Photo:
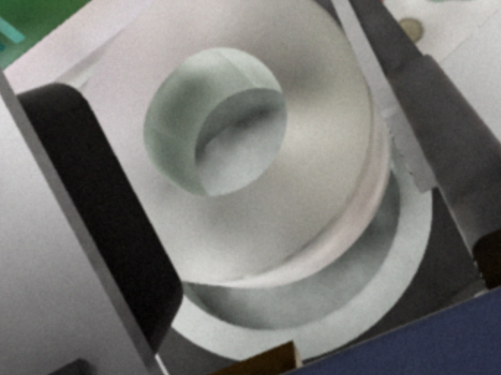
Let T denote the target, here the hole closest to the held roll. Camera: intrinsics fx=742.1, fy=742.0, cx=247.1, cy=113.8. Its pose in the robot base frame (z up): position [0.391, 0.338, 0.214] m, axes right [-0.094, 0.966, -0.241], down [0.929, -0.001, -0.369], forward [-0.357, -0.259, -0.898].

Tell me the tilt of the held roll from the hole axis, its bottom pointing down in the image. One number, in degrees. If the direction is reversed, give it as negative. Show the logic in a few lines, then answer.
Bottom at [255, 150]
20 mm back along its center line: [228, 130]
If it were straight, that would be at [234, 120]
The difference has a component of 9.5 px down in the image
At about 4.24 px/mm, that's 9.5 / 4.24 = 2.2 mm
Its top leans asin(2.2 / 20) = 6° that way, so its bottom points up in the image
So: -6
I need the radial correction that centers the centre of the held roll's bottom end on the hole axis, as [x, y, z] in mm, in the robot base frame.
[7.0, 0.2, 0.0]
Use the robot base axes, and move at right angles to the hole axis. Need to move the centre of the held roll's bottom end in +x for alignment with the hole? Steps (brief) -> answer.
Move right ≈ -0.5 mm, along [-0.10, 1.00, 0.00]
Move down in the image ≈ 7.0 mm, along [1.00, 0.10, 0.00]
x: -0.5 × -0.1 + 7.0 × 1.0 = 7.0 mm
So: yes
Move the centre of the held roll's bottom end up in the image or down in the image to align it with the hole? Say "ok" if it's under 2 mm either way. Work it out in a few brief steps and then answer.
Bottom at [255, 150], hole at [270, 199]
Gap along the axis ≈ 19.6 mm
Pushed straight in, it lands at [272, 173]
Its miss has a component of 25.3 px up in the image
Scale that way ≈ 3.62 px/mm
Offset = 25.3 / 3.62 = 7.0 mm
So: down
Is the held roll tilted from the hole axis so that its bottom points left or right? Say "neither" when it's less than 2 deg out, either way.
right
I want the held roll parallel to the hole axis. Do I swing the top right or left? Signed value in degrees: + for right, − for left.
+4
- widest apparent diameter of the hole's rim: 253 px
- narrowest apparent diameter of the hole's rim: 239 px
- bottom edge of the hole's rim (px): [272, 331]
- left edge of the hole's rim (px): [151, 207]
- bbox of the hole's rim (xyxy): [151, 83, 399, 329]
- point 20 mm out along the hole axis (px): [253, 177]
